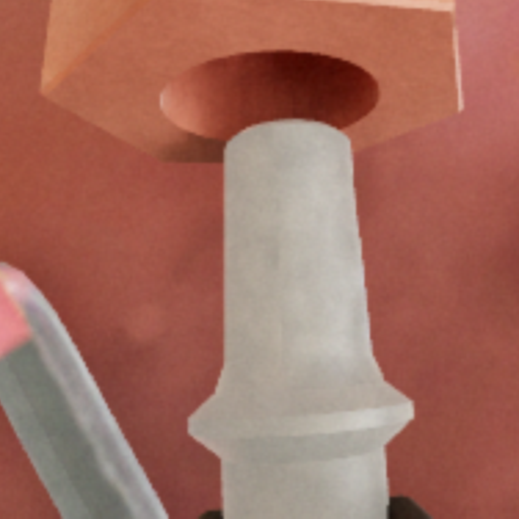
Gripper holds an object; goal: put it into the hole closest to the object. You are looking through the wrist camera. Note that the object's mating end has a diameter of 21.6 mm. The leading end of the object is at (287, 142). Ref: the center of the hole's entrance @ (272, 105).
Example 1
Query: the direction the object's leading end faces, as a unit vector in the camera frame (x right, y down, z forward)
[-0.07, -0.91, 0.41]
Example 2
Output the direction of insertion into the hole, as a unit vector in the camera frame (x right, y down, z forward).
[-0.07, -0.92, 0.38]
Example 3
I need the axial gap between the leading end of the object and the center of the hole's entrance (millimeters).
1 mm
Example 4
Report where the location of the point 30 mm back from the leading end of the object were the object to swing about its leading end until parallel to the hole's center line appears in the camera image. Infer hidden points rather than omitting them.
(303, 396)
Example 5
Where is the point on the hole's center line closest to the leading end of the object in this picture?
(272, 110)
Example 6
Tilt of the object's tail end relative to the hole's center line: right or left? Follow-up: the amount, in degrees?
0°
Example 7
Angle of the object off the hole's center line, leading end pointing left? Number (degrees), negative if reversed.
0
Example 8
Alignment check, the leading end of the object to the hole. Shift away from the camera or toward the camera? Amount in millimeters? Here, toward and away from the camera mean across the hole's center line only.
Toward, 11 mm
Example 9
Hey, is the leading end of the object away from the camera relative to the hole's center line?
Yes
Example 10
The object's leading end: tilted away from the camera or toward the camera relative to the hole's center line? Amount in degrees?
Away, 2°
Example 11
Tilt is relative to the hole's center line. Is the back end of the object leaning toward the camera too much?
Yes
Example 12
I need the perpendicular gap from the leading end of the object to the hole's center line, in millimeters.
11 mm
